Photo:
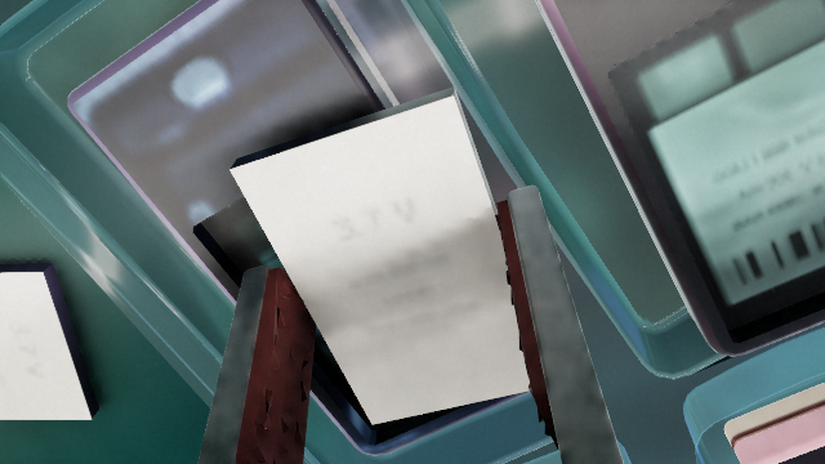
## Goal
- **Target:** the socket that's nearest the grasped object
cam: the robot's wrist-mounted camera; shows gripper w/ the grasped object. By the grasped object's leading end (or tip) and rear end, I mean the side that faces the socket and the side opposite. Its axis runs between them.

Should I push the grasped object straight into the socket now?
No. Tilt the grasped object's rear end 5 degrees closer to the camera, pivoting on its leading end. Roll it 12 degrees counterclockwise, as seen from its rear end. Move the grasped object 7.0 mm left and 13.1 mm farther from the camera. Then push it straight in.
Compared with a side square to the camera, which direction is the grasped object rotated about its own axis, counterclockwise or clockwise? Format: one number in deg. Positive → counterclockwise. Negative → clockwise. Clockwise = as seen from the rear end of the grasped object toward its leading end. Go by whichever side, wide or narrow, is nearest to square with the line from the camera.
+26
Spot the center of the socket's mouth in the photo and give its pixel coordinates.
(368, 306)
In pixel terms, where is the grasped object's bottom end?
(407, 273)
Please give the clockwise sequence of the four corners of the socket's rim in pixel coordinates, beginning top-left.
(187, 227), (365, 121), (533, 377), (371, 448)
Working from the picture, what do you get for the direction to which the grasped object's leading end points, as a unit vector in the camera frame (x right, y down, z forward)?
[0.06, -0.52, 0.85]
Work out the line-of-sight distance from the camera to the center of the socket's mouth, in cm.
14.3 cm
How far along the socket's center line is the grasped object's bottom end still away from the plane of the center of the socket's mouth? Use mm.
6.4 mm
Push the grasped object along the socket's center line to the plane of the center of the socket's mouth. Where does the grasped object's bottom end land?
(409, 258)
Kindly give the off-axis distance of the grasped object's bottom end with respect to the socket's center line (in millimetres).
14.9 mm
